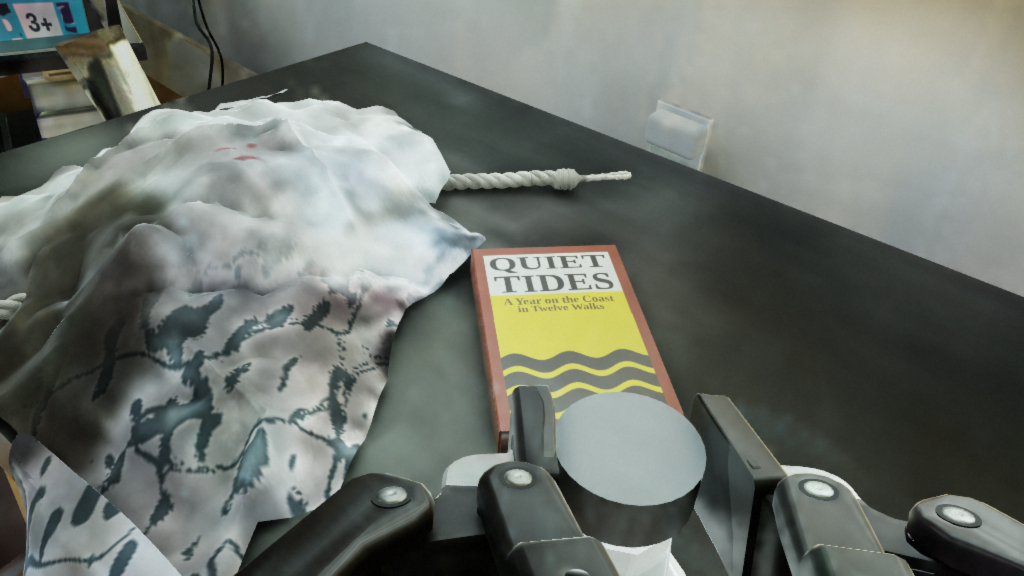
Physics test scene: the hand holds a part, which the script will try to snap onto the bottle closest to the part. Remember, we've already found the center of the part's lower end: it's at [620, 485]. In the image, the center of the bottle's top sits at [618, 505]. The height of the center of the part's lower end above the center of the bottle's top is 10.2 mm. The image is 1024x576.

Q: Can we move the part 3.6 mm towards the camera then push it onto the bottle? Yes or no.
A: No. That move goes the wrong way. Shift the part 3.6 mm away from the camera. Then guide it straight on.
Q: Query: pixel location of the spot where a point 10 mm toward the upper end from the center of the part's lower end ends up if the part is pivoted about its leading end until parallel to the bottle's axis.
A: [628, 451]
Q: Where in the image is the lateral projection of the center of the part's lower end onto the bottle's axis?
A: [625, 473]
